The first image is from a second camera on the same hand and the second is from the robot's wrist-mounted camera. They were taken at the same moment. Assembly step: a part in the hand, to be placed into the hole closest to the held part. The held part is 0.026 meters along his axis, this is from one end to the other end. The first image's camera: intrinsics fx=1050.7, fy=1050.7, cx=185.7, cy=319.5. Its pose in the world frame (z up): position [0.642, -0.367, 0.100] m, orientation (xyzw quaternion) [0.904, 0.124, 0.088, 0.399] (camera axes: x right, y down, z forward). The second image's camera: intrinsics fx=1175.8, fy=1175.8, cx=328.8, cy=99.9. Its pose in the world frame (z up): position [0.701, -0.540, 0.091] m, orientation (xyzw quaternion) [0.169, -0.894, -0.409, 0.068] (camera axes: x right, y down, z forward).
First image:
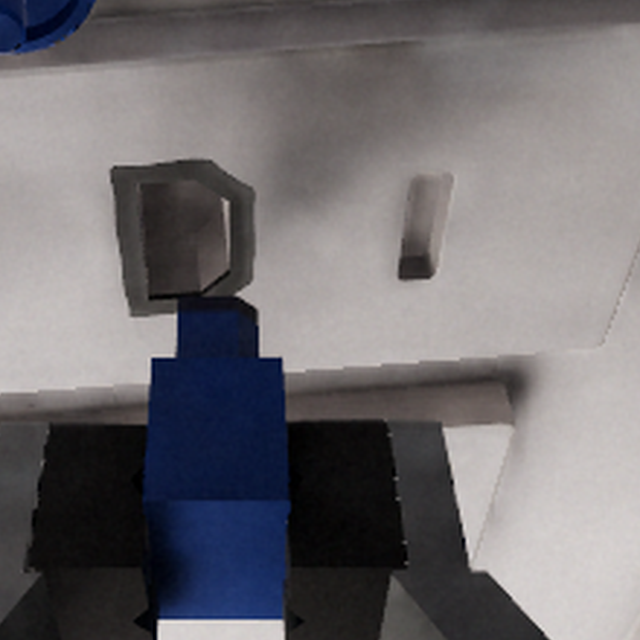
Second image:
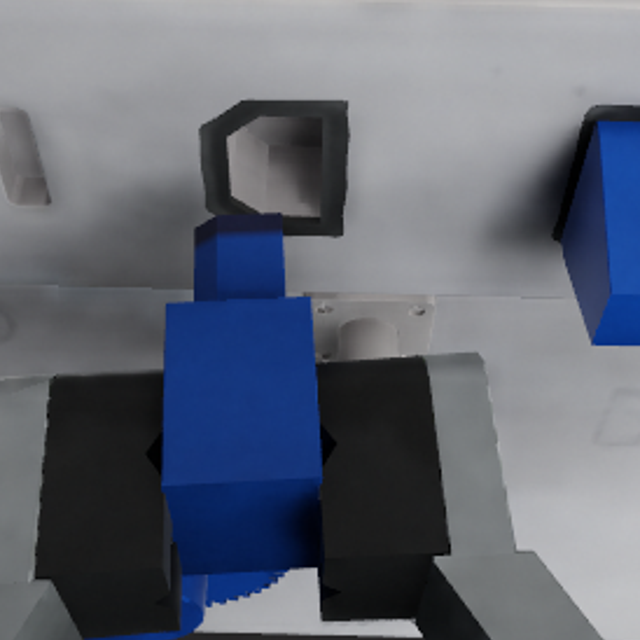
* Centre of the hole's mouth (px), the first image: x=186, y=243
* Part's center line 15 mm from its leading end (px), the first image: x=219, y=465
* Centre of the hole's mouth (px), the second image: x=275, y=171
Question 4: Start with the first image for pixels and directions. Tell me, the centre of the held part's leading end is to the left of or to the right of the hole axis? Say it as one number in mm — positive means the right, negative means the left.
3
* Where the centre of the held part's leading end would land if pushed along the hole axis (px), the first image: x=210, y=260
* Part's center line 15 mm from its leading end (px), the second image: x=243, y=407
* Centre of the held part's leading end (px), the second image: x=240, y=262
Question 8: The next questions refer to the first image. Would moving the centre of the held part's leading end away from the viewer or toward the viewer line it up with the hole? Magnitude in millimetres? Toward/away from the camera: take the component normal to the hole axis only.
3 mm toward
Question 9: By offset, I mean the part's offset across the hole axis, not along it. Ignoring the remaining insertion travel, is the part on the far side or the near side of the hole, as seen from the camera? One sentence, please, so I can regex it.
It is on the far side.
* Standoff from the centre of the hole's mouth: 13 mm
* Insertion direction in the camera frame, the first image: [-0.06, -0.74, 0.67]
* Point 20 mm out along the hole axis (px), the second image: x=265, y=338
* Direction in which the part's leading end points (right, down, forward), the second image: [-0.07, -0.77, 0.64]
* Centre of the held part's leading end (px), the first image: x=219, y=349
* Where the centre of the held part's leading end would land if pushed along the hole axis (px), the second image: x=249, y=153
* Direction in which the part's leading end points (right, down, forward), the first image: [0.03, -0.73, 0.68]
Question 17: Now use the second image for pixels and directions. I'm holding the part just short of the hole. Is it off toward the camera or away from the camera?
It's off toward the camera.
